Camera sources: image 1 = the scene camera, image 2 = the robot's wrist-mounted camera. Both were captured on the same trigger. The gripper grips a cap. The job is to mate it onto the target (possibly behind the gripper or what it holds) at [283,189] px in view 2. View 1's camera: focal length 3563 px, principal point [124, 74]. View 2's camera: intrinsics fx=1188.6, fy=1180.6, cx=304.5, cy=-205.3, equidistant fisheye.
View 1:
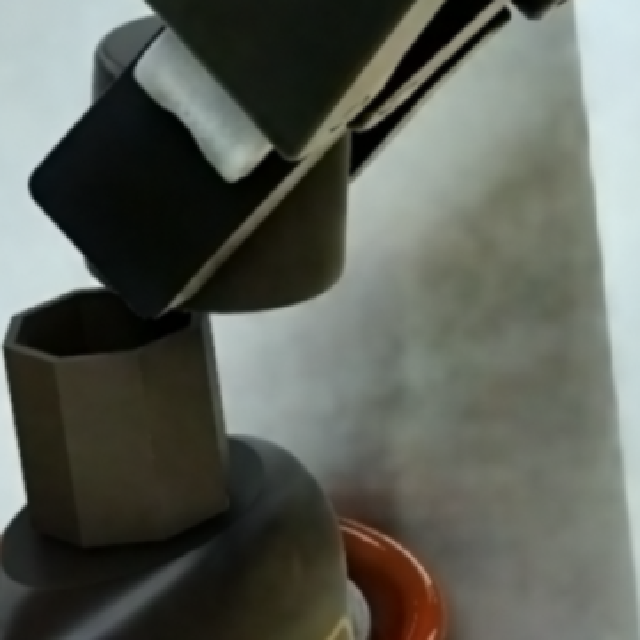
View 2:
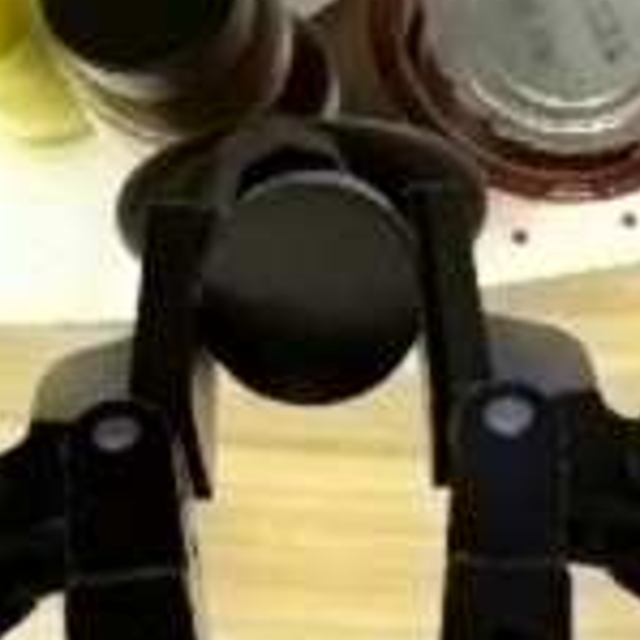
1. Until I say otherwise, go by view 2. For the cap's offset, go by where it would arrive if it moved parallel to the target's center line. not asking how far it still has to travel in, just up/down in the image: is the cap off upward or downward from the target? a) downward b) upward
a

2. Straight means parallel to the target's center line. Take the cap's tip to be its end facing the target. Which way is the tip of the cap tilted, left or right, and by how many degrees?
Left, 3 degrees

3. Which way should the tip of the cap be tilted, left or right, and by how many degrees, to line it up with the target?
Right, 3 degrees

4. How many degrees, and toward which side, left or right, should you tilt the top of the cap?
3 degrees, left

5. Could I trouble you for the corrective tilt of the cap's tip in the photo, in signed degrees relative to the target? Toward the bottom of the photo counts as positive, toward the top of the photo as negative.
+9°

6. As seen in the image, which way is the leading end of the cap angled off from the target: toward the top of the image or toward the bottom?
top

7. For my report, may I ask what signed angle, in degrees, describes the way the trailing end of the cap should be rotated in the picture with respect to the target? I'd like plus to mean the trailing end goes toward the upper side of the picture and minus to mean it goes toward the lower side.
+9°

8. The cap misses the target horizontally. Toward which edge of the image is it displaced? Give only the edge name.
right
